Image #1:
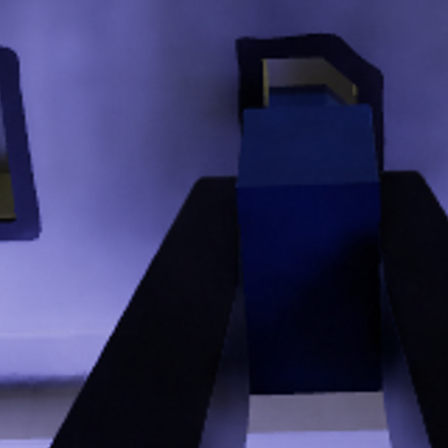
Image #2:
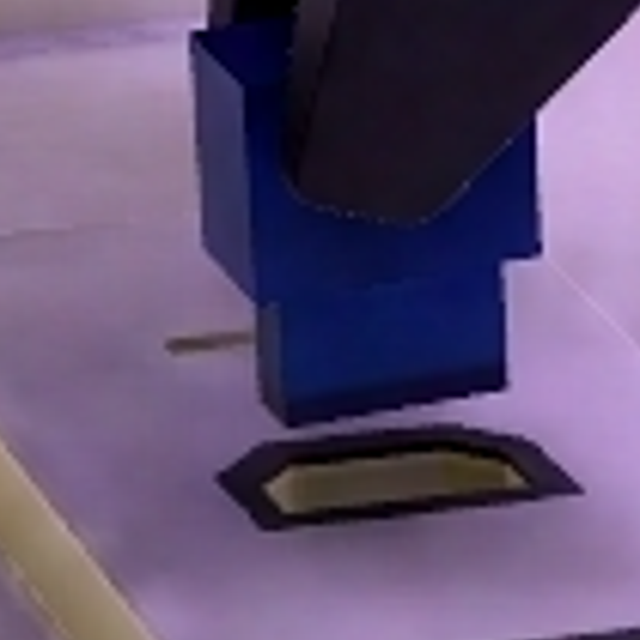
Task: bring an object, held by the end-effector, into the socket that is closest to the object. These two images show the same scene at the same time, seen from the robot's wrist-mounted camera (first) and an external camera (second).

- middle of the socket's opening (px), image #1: (311, 134)
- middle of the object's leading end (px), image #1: (310, 157)
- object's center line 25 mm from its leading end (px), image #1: (312, 282)
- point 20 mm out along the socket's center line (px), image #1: (313, 235)
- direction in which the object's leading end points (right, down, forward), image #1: [0.01, -0.34, 0.94]
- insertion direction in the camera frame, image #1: [0.01, -0.41, 0.91]
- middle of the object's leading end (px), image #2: (379, 389)
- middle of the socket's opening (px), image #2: (389, 472)
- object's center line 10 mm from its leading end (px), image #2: (372, 257)
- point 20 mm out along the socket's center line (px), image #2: (392, 207)
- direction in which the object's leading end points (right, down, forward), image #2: [0.08, 0.92, 0.38]
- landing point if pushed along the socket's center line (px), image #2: (378, 475)
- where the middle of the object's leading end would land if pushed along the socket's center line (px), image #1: (309, 127)

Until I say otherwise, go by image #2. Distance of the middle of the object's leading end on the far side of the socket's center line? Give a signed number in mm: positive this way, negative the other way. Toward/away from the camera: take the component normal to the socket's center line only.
-0.5

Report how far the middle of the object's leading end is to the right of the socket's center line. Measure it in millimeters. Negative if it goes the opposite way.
-0.7

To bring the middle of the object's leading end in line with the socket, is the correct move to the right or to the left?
right

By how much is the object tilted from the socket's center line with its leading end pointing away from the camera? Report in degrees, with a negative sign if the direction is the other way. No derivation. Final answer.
1.1

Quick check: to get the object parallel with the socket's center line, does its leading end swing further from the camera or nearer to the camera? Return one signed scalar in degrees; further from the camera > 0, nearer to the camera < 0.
-1.1

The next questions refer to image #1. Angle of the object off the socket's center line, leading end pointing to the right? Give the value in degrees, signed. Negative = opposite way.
-0.1
